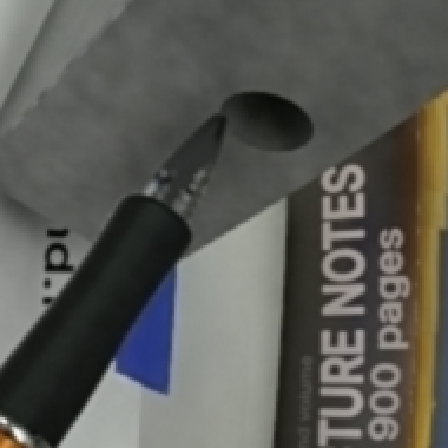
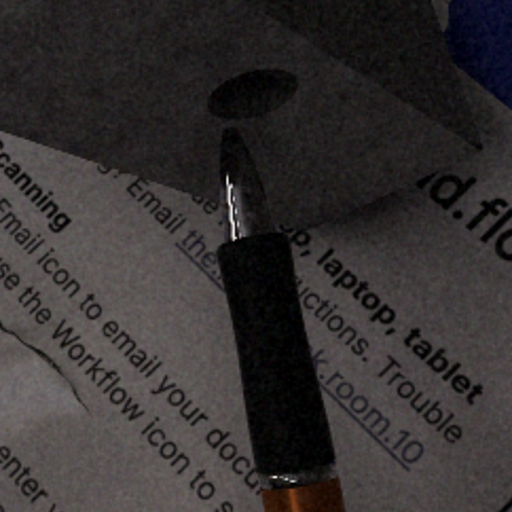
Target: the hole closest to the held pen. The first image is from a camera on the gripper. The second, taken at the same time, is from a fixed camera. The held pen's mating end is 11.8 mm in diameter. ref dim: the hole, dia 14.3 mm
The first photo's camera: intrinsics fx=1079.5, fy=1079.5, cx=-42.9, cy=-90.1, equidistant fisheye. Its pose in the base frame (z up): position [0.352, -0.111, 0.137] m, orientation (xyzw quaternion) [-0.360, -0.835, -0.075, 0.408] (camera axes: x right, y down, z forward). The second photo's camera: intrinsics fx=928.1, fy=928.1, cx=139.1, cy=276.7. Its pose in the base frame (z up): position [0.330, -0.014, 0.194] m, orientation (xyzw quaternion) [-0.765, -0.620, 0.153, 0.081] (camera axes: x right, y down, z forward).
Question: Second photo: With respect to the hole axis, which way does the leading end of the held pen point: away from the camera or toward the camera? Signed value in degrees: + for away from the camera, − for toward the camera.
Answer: -13
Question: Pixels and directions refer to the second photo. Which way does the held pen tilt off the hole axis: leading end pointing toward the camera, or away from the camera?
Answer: Toward
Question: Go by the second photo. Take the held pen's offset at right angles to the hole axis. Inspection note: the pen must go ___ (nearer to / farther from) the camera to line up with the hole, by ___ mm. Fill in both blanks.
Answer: Nearer to, 5 mm
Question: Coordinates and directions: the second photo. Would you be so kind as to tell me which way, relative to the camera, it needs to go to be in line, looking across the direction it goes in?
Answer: Toward the camera
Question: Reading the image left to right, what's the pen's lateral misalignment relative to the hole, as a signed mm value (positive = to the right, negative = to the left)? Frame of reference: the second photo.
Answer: -5 mm
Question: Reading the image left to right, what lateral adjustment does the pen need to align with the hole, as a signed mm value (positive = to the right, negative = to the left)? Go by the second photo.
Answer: +5 mm
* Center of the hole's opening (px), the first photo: (266, 122)
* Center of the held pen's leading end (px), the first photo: (221, 118)
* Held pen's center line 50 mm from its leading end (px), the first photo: (28, 407)
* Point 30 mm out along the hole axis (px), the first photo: (208, 300)
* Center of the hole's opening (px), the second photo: (252, 95)
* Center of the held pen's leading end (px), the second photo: (229, 129)
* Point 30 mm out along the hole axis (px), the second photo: (299, 275)
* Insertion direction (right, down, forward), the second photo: [-0.18, -0.92, 0.33]
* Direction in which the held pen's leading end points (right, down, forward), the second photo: [-0.18, -0.98, 0.11]
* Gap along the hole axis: 2 mm
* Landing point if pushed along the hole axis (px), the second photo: (226, 117)
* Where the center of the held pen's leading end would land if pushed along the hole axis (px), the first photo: (225, 106)
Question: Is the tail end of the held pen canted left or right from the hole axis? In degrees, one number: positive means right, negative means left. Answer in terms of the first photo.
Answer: -12
